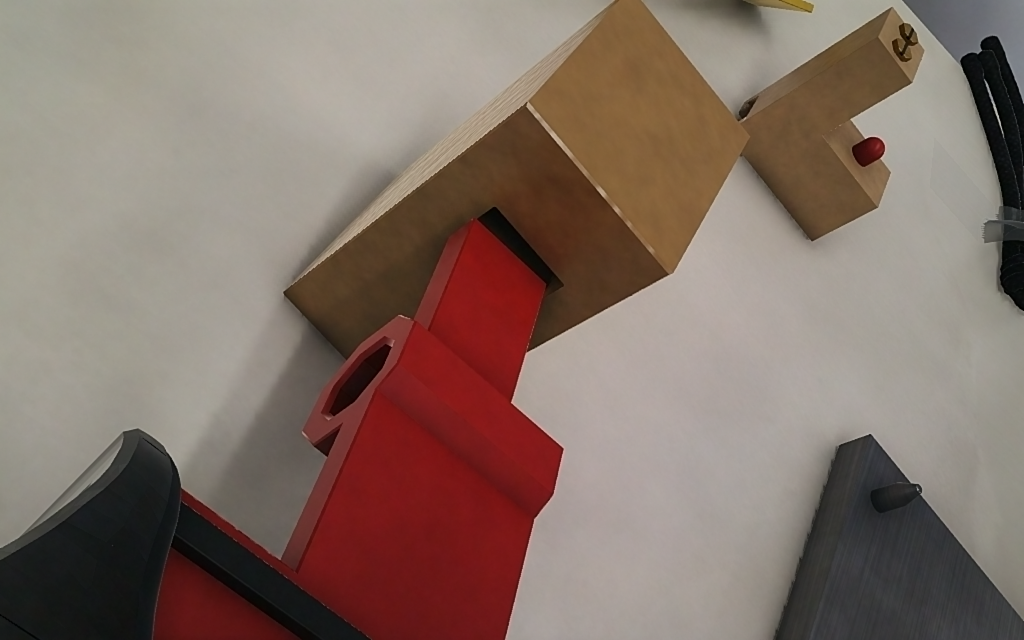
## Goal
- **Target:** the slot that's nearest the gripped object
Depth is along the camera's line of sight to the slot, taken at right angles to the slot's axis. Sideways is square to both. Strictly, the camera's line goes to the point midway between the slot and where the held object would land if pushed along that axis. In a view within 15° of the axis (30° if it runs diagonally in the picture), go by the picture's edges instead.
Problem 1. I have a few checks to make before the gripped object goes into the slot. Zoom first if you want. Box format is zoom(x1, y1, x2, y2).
zoom(240, 90, 650, 500)
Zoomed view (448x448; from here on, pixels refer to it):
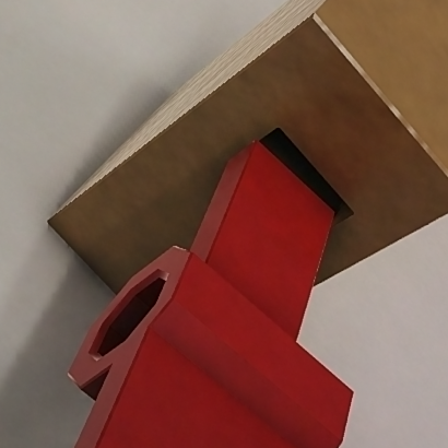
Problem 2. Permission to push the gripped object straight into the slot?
Not yet. Tilt the gripped object's rear end 11° left and 7° away from the camera, pivoting on its leading end. Shift the gripped object 0.2 cm right. Then guide it straight in.
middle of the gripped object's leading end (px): [282, 186]
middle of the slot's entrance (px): [301, 180]
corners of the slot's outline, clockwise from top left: [248, 147], [278, 126], [355, 213], [323, 232]
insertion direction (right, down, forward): [0.41, -0.58, 0.71]
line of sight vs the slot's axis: 42°
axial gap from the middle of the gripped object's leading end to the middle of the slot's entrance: 0.3 cm
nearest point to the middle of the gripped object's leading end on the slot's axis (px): [292, 192]
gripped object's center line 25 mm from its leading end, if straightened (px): [210, 278]
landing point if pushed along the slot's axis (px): [291, 174]
